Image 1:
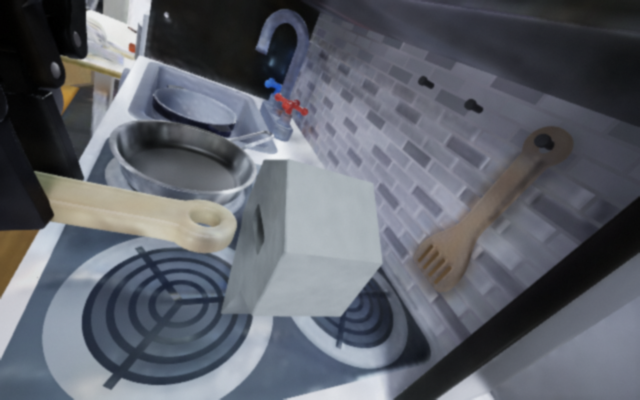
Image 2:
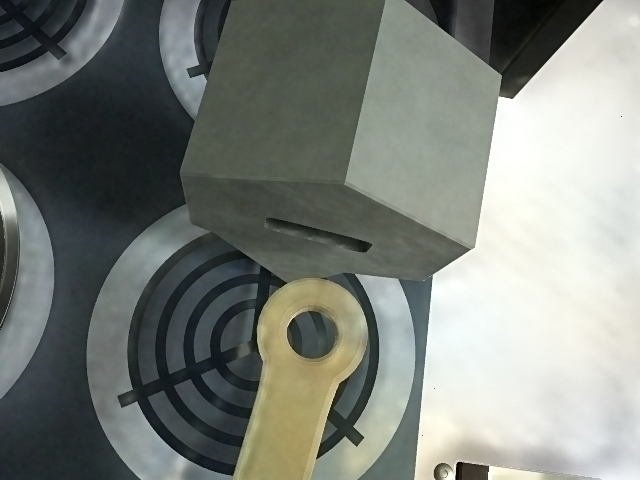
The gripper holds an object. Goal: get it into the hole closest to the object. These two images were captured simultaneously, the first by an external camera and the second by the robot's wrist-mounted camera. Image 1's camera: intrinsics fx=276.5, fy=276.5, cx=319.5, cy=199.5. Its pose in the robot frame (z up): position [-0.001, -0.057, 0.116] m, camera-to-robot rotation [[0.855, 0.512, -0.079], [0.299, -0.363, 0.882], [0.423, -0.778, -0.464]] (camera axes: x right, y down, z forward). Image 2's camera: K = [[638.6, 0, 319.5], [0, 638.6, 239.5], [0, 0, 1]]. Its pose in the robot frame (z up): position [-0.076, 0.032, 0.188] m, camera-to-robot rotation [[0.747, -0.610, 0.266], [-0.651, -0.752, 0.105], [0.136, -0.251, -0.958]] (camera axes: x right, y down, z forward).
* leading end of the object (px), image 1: [235, 230]
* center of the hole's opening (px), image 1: [258, 227]
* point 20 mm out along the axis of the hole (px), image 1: [216, 221]
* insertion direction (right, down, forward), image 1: [0.87, 0.20, 0.46]
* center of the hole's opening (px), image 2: [317, 235]
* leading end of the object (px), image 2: [327, 282]
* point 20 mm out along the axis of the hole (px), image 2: [300, 309]
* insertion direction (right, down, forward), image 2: [0.21, -0.94, 0.28]
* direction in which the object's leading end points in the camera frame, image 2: [0.28, -0.93, 0.26]
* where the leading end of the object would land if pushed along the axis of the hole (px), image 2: [336, 240]
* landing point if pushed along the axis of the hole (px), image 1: [259, 234]
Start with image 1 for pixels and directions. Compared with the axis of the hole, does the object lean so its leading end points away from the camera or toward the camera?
toward
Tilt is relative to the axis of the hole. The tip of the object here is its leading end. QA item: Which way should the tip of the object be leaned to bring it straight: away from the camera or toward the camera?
The tip should be leaned 3.7° away from the camera.
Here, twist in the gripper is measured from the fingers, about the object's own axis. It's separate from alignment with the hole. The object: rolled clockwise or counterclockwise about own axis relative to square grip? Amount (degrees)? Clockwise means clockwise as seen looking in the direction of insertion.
counterclockwise, 5.9°
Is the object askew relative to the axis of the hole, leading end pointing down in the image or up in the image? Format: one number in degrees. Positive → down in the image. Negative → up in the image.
+1.4
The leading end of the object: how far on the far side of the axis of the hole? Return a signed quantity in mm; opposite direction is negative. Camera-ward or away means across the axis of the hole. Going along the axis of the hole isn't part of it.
-4.1
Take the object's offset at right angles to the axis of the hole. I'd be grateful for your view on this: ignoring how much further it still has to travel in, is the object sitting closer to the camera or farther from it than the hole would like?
closer
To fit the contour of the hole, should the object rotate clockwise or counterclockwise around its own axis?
clockwise
